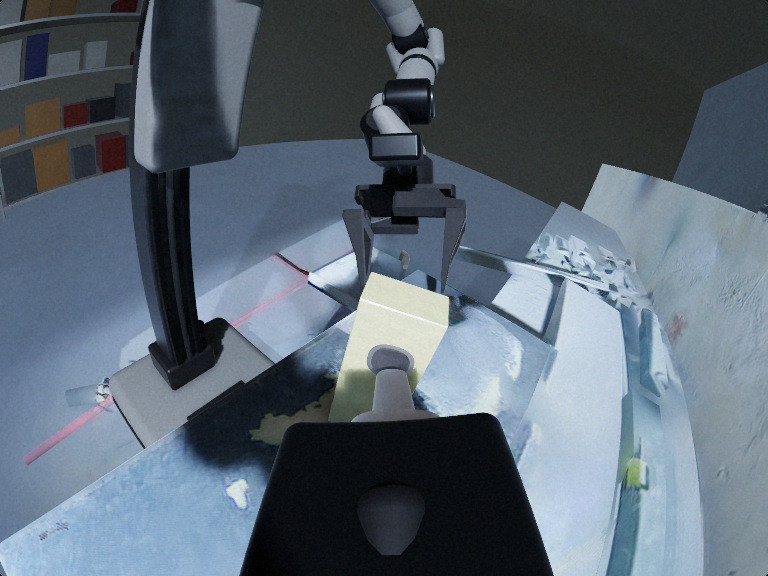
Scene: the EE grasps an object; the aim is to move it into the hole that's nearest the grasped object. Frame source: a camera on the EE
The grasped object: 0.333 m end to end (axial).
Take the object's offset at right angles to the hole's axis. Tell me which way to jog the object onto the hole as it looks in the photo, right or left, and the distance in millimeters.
Left, 2.2 millimeters
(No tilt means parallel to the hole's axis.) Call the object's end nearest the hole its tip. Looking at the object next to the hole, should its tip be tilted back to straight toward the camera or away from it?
Its tip should be tilted back away from the camera.
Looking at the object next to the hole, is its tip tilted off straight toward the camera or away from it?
Its tip is tilted off toward the camera.
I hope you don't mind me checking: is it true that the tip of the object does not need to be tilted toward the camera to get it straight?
Yes
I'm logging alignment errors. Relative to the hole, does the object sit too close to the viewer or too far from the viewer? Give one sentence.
It sits too far from the viewer.
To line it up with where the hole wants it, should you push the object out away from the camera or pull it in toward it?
Pull in
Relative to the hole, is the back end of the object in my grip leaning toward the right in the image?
Yes
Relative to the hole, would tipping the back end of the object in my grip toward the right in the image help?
No
